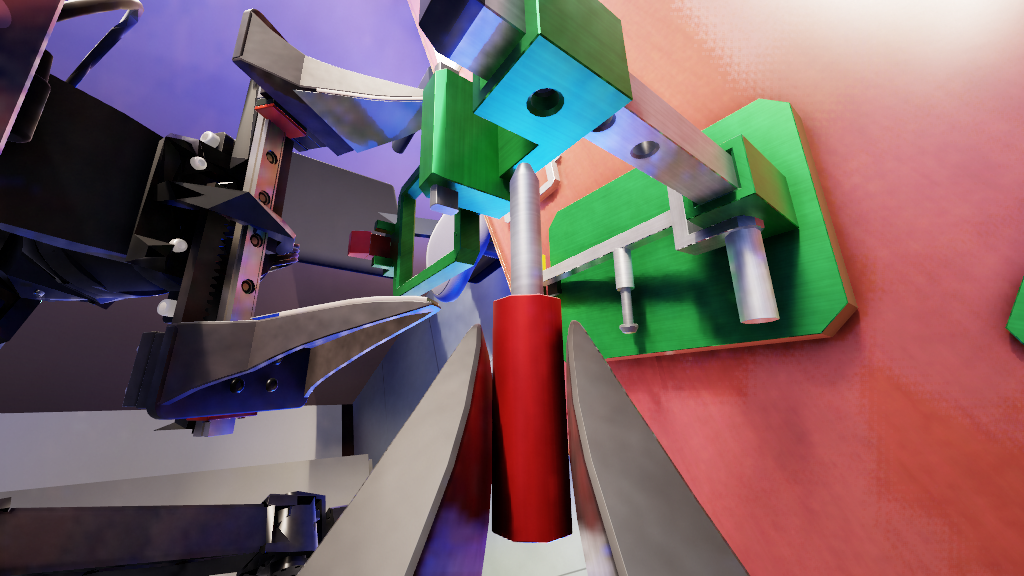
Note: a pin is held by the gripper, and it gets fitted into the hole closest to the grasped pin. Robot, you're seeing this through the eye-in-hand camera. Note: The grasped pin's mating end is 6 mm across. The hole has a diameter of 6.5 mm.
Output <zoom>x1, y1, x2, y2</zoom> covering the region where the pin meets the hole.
<zoom>380, 0, 680, 300</zoom>
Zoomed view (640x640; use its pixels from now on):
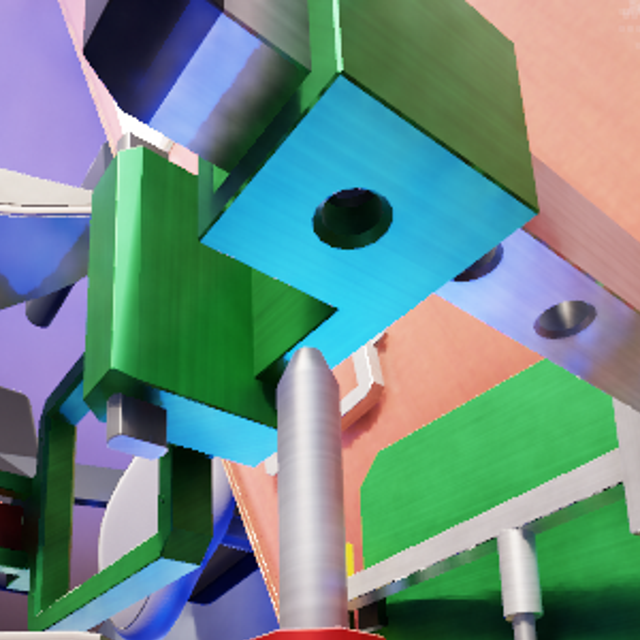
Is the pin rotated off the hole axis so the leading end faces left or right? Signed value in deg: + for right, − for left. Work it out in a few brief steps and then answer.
Leading end at (307, 353)
20 mm back along its center line: (312, 547)
If it were straight, that would be at (317, 548)
The difference has a component of 5.6 px left
At about 11.24 px/mm, that's 5.6 / 11.24 = 0.5 mm
Its back end leans asin(0.5 / 20) = 1° that way, so its leading end points right
=> 1
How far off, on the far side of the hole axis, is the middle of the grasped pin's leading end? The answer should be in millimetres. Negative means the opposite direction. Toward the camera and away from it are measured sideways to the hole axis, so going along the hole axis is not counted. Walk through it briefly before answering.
Leading end at (307, 353), hole at (352, 218)
Gap along the axis ≈ 18.0 mm
Pushed straight in, it lands at (299, 201)
Its miss has a component of 23.0 px closer to the camera
Scale that way ≈ 7.39 px/mm
Offset = 23.0 / 7.39 = 3.1 mm
=> -3.1
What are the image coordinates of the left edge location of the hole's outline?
(319, 222)
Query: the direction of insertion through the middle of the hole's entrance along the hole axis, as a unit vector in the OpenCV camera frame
[-0.04, -0.96, 0.28]
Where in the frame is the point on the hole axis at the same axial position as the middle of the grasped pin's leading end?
(363, 367)
